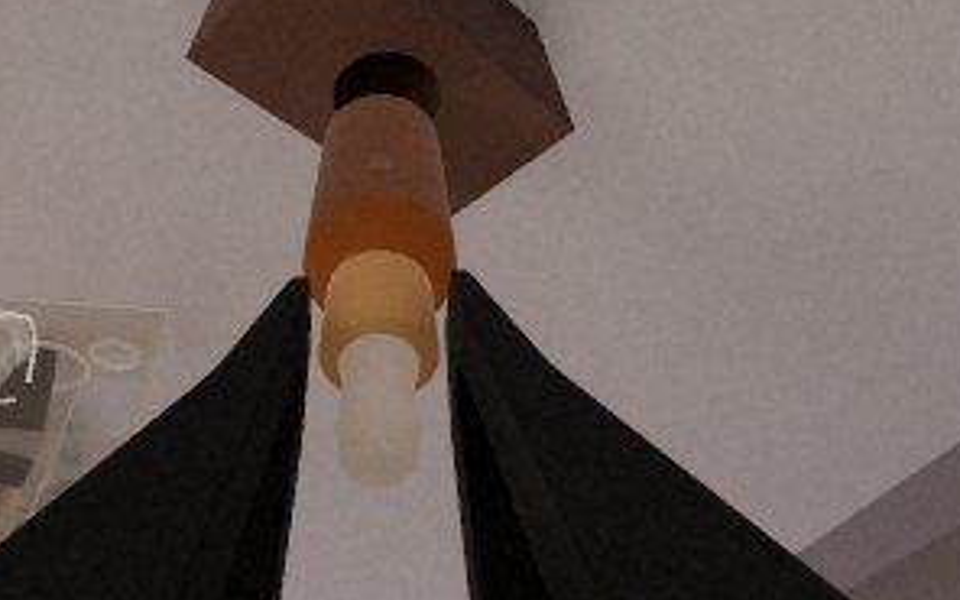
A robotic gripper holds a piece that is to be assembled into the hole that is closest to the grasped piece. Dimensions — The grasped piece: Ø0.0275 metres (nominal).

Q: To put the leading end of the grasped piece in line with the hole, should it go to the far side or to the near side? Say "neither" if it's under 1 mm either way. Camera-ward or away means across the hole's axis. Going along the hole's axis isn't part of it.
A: neither
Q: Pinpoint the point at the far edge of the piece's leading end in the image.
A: (381, 192)
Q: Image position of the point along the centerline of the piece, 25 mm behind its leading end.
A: (380, 201)
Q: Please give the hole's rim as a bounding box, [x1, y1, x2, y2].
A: [332, 52, 441, 138]
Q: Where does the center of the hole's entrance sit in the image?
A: (387, 97)
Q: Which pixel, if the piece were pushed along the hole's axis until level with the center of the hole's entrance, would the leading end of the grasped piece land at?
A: (380, 96)
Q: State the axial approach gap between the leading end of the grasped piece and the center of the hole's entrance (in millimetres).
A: 18.8
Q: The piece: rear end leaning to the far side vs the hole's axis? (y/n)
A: No
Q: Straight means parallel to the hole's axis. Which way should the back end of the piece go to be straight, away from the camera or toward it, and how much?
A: Away from the camera, 13 degrees.
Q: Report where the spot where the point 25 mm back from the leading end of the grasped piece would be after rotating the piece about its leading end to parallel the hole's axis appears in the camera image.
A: (380, 222)
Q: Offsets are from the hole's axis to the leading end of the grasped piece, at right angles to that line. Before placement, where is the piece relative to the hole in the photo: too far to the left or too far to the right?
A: It's too far to the left.
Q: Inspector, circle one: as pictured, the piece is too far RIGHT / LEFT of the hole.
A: Left
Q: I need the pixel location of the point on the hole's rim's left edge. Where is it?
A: (332, 97)
